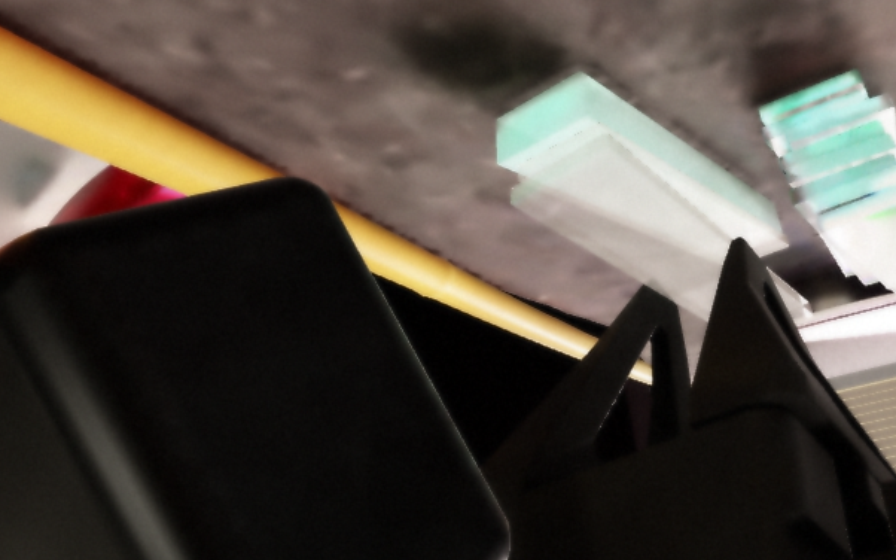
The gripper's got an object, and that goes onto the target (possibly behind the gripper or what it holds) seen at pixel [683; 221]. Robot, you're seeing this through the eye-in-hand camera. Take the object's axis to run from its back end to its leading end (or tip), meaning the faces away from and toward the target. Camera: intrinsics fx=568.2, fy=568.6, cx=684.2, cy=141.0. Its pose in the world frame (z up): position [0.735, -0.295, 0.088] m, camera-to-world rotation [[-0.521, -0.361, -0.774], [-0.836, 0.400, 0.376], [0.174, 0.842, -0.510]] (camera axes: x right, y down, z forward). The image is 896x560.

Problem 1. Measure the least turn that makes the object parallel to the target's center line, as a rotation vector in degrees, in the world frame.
[-5, -11, 0]

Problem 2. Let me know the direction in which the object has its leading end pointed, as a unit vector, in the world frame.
[-0.18, 0.09, -0.98]

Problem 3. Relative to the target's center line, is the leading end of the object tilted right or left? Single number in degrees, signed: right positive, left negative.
0

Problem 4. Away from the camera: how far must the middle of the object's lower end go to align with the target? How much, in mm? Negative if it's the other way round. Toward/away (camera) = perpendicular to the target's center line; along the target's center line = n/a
+8.8

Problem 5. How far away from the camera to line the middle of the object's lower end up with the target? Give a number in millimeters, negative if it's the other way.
+8.8

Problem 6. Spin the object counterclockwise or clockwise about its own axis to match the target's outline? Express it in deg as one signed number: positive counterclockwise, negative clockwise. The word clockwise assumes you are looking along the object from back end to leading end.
+1

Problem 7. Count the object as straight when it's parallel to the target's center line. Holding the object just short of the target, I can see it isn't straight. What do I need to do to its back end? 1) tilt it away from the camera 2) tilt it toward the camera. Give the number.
1

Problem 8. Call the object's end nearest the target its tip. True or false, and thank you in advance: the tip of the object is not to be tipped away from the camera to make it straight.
True
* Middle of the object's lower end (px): (690, 257)
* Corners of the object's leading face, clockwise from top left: (509, 187), (606, 130), (809, 302), (740, 331)
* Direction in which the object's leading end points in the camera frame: [-0.15, -0.72, 0.68]
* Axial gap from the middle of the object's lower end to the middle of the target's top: 15.5 mm
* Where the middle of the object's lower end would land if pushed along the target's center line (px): (681, 210)
